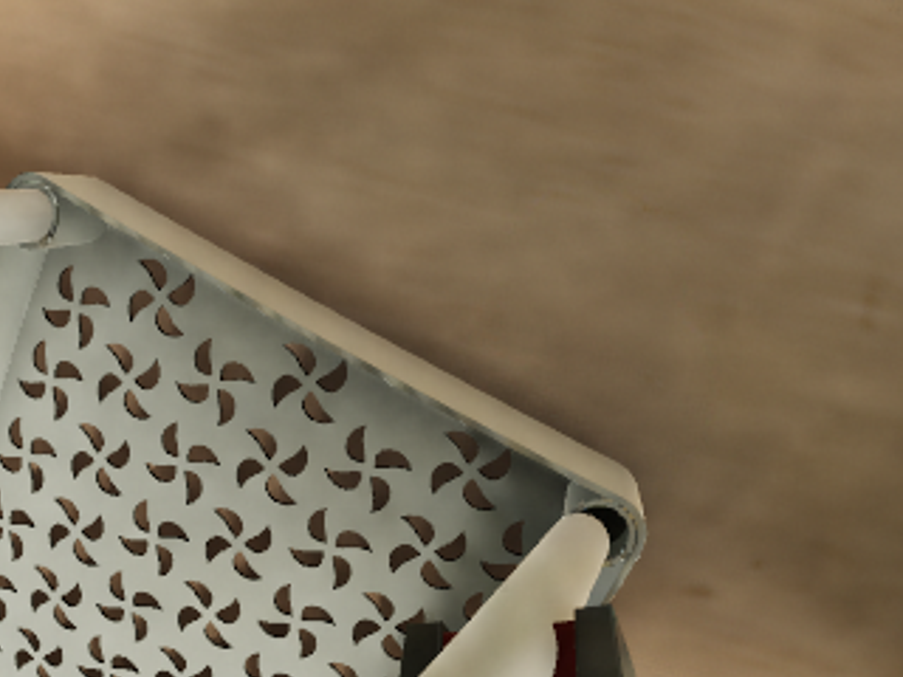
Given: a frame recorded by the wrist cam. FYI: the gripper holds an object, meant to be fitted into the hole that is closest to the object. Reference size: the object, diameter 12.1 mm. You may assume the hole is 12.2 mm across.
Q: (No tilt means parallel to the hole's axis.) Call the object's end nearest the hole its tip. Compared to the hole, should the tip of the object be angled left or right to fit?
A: Left.

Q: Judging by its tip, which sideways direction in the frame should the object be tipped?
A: Left

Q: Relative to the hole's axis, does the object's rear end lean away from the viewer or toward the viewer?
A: toward

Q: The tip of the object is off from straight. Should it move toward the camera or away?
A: toward

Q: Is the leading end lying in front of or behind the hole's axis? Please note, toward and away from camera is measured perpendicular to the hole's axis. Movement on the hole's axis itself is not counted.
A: in front

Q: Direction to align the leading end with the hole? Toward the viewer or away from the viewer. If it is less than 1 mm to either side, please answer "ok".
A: away
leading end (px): (579, 542)
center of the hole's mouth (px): (599, 534)
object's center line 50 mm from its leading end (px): (541, 601)
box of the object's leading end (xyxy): [549, 513, 609, 571]
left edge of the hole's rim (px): (569, 532)
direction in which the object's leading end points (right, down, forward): [0.11, 0.05, 0.99]
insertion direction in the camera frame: [0.03, -0.15, 0.99]
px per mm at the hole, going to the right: 4.7
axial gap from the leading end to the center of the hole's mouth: 9.6 mm
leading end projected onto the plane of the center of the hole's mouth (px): (580, 525)
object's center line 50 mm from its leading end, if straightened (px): (569, 662)
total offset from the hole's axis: 4.3 mm
